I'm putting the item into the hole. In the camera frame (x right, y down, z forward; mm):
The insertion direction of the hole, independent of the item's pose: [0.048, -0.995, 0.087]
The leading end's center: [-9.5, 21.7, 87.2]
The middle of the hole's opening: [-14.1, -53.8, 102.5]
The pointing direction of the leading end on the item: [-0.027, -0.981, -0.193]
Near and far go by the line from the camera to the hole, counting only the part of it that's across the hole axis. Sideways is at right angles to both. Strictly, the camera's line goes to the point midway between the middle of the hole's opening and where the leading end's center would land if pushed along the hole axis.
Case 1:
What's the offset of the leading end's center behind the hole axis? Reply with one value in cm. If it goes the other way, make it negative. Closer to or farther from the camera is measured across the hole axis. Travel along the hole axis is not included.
-0.97
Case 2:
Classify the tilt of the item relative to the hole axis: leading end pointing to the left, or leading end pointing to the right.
left
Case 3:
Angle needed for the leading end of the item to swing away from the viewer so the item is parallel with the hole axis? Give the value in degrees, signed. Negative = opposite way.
15
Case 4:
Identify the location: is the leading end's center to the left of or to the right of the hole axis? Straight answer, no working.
right
